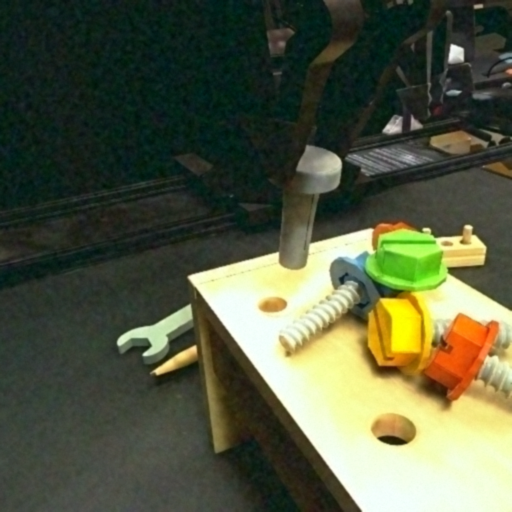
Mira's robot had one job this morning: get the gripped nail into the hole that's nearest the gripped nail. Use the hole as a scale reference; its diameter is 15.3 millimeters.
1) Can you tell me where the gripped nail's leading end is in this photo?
[292, 262]
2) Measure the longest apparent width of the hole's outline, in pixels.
30
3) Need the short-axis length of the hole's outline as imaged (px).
16
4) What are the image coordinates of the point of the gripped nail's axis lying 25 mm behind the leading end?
[298, 217]
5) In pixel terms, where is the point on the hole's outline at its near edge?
[272, 312]
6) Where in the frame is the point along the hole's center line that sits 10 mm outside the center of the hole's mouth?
[271, 287]
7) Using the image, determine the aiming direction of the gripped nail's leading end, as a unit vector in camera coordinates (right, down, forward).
[-0.07, 0.84, 0.54]
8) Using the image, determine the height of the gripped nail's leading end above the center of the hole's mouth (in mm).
23.0
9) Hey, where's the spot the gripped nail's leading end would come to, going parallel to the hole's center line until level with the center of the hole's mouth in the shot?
[293, 302]
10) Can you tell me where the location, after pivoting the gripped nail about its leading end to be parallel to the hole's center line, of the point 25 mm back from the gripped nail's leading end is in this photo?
[291, 215]
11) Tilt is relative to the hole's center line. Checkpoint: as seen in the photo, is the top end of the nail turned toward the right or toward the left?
right
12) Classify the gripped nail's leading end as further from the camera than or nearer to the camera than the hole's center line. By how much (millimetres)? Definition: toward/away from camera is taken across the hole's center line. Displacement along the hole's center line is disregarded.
1.5 mm further
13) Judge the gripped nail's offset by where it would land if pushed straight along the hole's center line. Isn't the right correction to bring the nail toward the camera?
Yes
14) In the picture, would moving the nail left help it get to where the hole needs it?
Yes
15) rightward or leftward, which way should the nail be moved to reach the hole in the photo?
leftward
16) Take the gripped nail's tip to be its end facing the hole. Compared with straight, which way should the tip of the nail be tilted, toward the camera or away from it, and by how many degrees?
Toward the camera, 6°
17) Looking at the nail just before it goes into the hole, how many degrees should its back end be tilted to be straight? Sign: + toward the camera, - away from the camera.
-6°
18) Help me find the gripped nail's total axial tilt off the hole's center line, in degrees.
9
